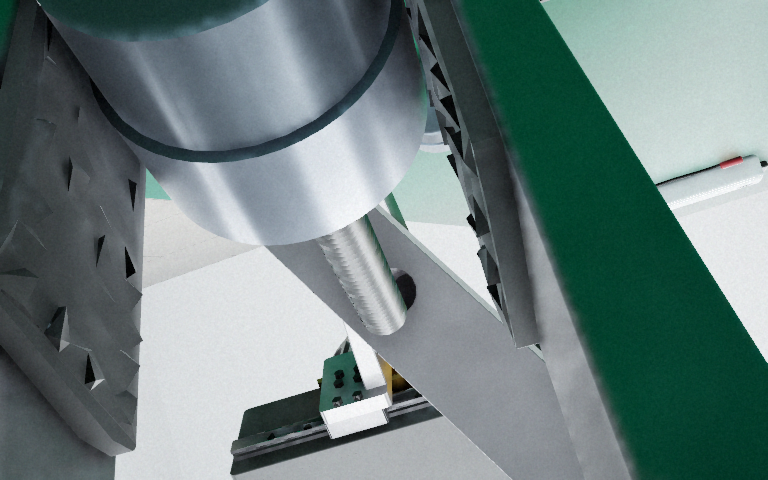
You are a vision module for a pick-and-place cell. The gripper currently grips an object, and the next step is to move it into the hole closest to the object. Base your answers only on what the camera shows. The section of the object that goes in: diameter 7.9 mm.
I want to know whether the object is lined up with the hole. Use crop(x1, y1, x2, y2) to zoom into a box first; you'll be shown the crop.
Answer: crop(320, 250, 490, 420)
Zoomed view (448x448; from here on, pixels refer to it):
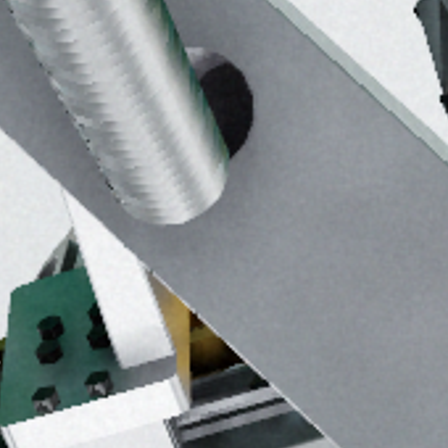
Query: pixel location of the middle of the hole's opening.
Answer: (192, 110)
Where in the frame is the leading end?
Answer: (168, 166)
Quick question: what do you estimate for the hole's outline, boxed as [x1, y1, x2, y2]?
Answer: [131, 48, 253, 171]
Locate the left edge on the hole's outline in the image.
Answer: (130, 110)
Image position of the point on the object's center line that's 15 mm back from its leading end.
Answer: (122, 72)
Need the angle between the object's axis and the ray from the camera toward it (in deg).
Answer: 25
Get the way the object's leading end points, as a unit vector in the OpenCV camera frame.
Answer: [0.18, 0.44, 0.88]
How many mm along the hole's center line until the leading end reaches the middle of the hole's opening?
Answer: Unclear from nearly end-on: roughly 4 to 22 mm. A side view would help.
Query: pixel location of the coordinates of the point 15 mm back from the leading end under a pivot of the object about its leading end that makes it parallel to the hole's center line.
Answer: (126, 168)
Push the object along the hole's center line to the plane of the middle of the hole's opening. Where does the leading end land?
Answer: (195, 165)
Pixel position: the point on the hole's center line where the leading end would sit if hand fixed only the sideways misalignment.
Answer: (165, 107)
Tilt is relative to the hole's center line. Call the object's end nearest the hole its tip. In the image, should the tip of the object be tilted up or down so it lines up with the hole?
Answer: up
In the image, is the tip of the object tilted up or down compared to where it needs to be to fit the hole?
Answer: down
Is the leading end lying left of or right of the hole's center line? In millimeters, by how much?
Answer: 0.2 mm right
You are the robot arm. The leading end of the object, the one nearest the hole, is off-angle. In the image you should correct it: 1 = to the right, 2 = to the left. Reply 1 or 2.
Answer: 2
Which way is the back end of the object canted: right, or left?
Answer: It's canted left.
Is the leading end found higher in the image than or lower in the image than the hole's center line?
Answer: Lower
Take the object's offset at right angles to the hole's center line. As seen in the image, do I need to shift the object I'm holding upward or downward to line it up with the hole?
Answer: upward
